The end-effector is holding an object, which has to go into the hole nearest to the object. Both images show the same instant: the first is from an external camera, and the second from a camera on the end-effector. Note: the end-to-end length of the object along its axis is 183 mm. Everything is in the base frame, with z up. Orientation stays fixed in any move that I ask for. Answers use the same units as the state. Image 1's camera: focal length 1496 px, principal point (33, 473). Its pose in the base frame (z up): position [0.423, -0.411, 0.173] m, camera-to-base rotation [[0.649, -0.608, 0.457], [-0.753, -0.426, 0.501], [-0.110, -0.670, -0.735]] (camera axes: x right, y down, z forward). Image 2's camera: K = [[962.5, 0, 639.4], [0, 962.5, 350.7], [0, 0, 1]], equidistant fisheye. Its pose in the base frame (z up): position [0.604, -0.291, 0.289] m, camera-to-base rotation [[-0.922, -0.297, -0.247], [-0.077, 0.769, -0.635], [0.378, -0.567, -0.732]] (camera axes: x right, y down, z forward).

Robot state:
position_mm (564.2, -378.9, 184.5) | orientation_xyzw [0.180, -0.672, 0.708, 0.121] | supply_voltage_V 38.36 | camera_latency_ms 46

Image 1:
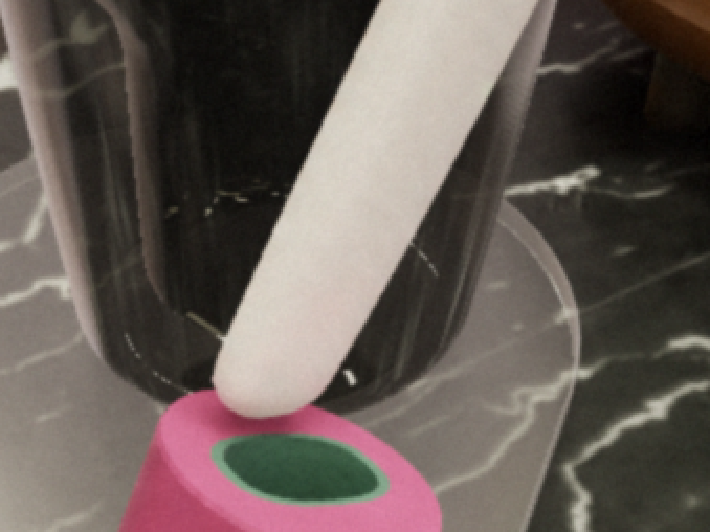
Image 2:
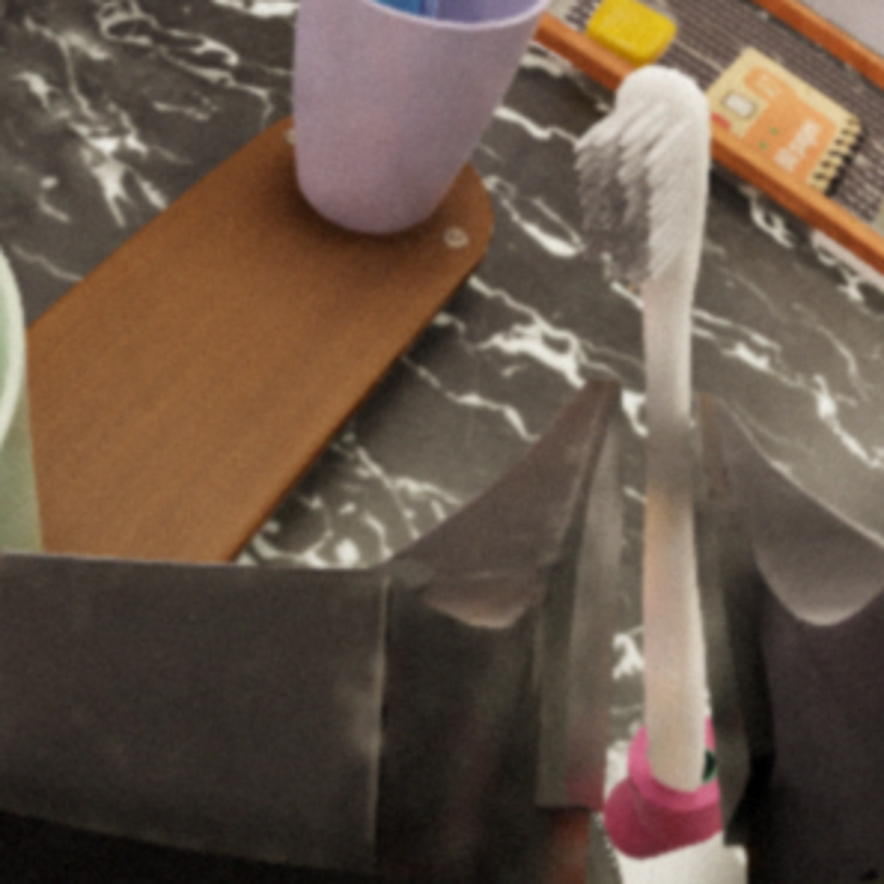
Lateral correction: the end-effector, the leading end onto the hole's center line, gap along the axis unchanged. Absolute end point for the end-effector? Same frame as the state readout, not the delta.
(562.7, -386.3, 184.3)
